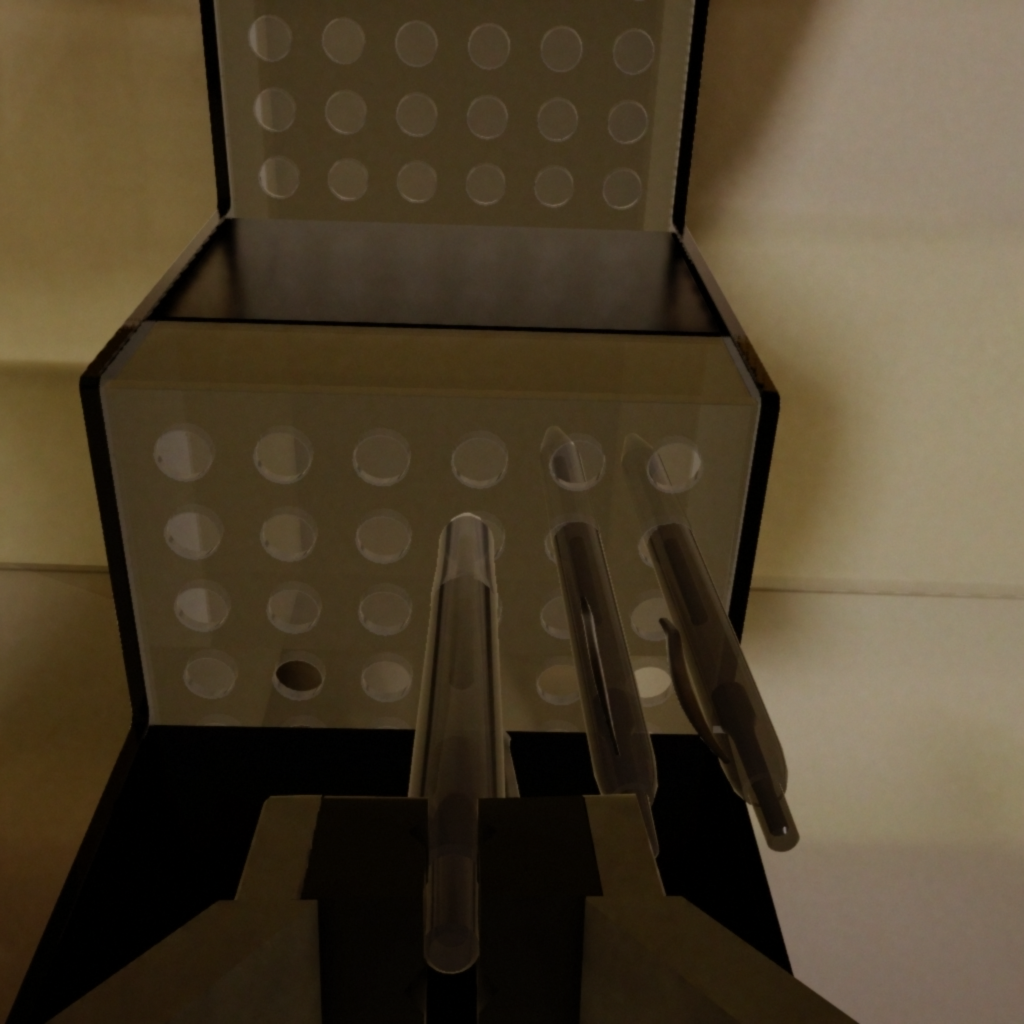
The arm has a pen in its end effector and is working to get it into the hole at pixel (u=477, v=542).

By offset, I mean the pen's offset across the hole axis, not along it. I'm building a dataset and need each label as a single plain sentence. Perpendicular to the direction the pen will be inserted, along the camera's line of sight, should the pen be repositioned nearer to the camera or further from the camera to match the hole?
It should be repositioned further from the camera.
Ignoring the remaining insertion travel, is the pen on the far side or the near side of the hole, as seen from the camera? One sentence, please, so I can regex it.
It is on the near side.
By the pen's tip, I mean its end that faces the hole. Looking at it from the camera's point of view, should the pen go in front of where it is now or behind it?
behind
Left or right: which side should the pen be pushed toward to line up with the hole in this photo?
right
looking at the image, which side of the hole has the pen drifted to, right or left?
left
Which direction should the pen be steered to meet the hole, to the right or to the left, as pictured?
It should be steered to the right.
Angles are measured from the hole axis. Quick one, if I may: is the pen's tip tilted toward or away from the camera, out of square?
Away
